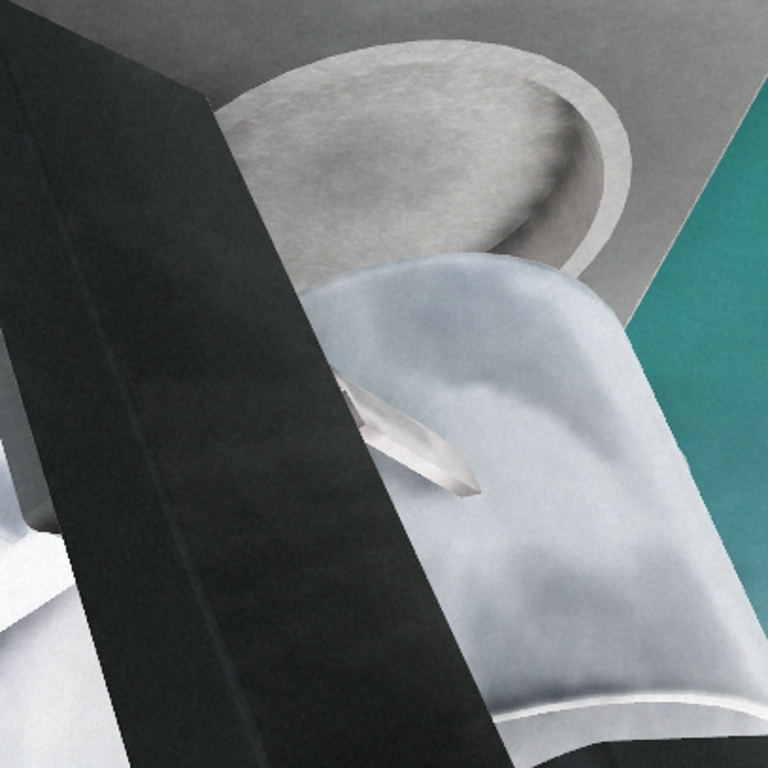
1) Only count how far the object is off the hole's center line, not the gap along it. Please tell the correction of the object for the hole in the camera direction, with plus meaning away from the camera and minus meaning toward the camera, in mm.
-3.6 mm

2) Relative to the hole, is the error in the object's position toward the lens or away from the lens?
Away from the lens

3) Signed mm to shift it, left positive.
-3.3 mm

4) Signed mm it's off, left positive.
3.3 mm

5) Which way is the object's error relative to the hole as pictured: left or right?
Left
